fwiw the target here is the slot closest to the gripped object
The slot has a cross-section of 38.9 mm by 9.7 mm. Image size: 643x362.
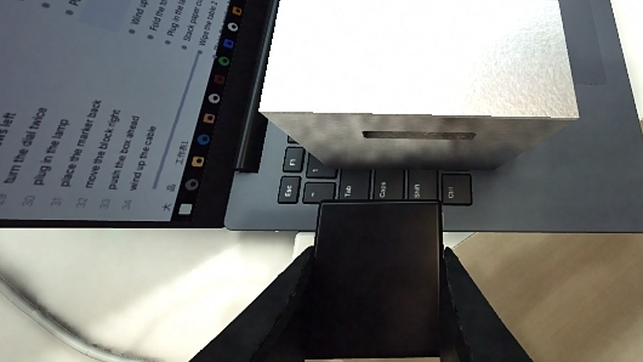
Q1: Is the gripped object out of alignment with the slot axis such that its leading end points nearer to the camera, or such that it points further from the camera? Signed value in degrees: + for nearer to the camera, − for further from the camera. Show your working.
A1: If it were straight, the gripped object would be seen about 86° from end-on
It's seen about 83° from end-on
Its rear end leans 86 - 83 = 3° nearer to the camera, so its leading end points further from the camera
Answer: -3
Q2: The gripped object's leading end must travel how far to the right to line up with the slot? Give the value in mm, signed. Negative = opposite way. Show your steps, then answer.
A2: Leading end at (381, 200), slot at (419, 135)
Gap along the axis ≈ 21.6 mm
Pushed straight in, it lands at (384, 134)
Its miss has a component of 34.5 px to the left
Scale that way ≈ 2.9 px/mm
Offset = 34.5 / 2.9 = 11.9 mm
Answer: +11.9
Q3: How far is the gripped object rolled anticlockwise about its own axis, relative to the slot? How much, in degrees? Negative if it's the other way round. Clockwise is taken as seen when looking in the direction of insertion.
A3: +2
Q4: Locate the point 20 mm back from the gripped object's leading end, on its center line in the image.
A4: (378, 271)
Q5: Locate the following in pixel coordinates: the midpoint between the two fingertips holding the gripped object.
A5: (380, 260)
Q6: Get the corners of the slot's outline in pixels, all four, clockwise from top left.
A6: (361, 130), (477, 132), (471, 139), (364, 138)
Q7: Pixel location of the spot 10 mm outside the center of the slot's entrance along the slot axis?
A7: (419, 164)
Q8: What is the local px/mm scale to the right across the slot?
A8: 2.9
